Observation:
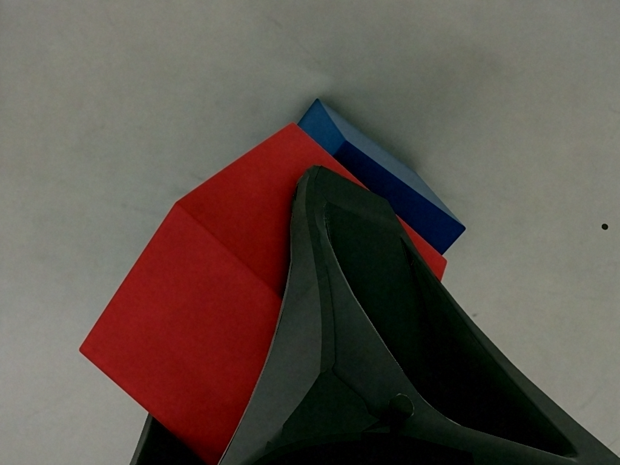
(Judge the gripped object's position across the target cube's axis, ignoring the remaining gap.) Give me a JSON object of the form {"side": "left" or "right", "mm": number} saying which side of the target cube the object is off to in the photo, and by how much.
{"side": "left", "mm": 12.0}
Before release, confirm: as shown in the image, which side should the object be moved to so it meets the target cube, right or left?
Right
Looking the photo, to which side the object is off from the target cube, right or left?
Left
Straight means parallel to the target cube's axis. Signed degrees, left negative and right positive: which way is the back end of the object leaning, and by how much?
-28°
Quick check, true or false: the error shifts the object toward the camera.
True
